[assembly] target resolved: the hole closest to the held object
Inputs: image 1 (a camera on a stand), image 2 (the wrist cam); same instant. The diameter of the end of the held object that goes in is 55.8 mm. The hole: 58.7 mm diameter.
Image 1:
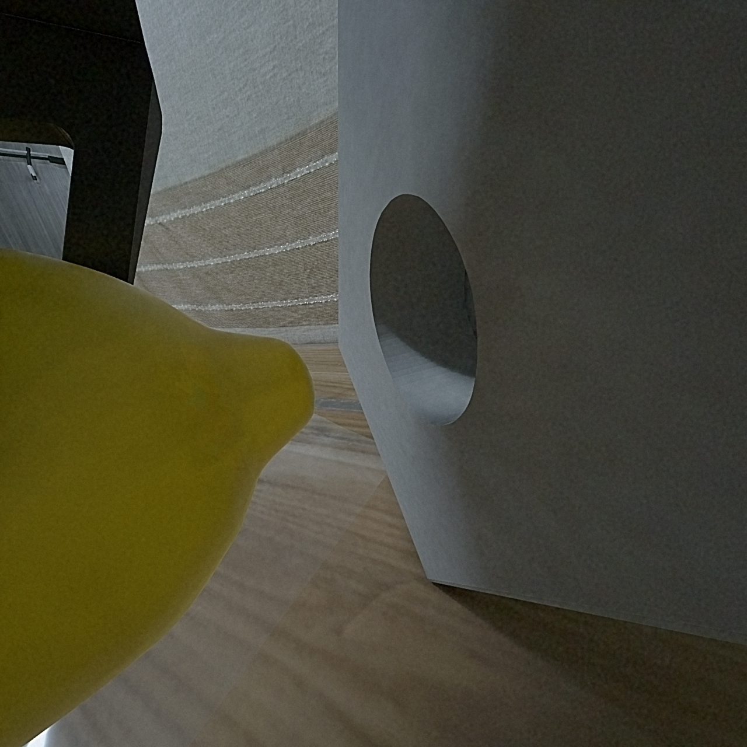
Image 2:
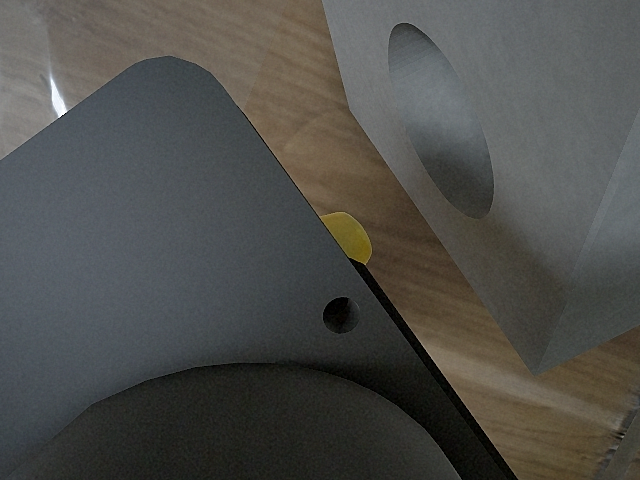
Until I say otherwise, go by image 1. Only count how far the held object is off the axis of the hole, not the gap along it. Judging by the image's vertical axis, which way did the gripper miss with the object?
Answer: Down
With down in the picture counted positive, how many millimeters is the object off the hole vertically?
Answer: 7.3 mm
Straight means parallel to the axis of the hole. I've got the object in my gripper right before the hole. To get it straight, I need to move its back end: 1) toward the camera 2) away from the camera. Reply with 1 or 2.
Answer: 2
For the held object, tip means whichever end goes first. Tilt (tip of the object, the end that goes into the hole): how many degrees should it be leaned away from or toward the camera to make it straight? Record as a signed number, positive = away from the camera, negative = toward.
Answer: -10°
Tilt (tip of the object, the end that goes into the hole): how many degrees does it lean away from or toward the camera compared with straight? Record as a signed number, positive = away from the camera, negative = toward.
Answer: 10°
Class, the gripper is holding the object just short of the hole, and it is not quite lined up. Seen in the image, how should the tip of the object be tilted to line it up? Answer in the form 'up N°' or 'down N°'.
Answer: down 4°
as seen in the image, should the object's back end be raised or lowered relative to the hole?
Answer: it should be raised.
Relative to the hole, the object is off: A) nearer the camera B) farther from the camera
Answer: A
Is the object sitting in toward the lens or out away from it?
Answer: in
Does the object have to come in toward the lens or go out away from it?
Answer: out
